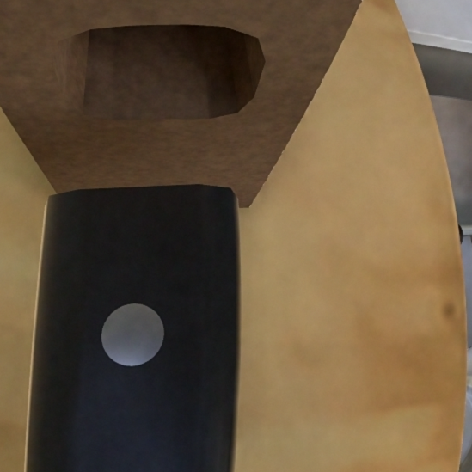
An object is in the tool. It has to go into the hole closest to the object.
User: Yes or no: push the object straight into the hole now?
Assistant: No. Move the object 2.4 mm right and 9.4 mm to the near side. Then guide it straight in.
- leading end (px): (142, 208)
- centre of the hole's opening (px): (159, 79)
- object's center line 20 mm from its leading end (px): (138, 351)
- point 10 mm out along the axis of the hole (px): (160, 144)
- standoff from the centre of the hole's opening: 15.5 mm
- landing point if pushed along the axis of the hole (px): (143, 113)
